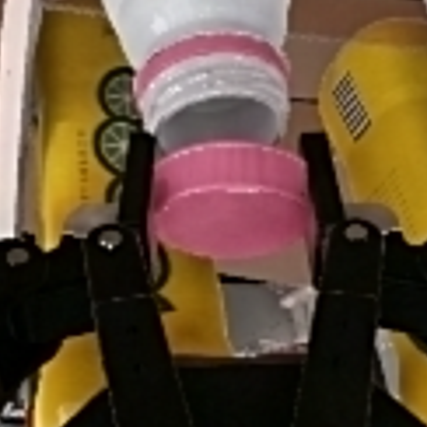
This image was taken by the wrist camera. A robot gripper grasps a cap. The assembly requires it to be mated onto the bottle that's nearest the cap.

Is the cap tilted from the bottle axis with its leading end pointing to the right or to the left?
right
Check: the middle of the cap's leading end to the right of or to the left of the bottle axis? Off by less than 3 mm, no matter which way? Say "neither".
neither
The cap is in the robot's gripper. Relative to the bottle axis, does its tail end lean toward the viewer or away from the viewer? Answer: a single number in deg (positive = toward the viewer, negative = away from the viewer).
-1
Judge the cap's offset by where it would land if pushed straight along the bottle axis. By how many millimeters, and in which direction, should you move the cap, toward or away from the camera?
4 mm toward the camera
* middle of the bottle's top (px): (220, 133)
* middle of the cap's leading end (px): (230, 184)
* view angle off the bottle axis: 56°
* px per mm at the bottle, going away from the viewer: 2.2
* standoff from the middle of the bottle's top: 13 mm
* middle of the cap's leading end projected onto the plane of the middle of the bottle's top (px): (223, 141)
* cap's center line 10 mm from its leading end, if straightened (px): (236, 219)
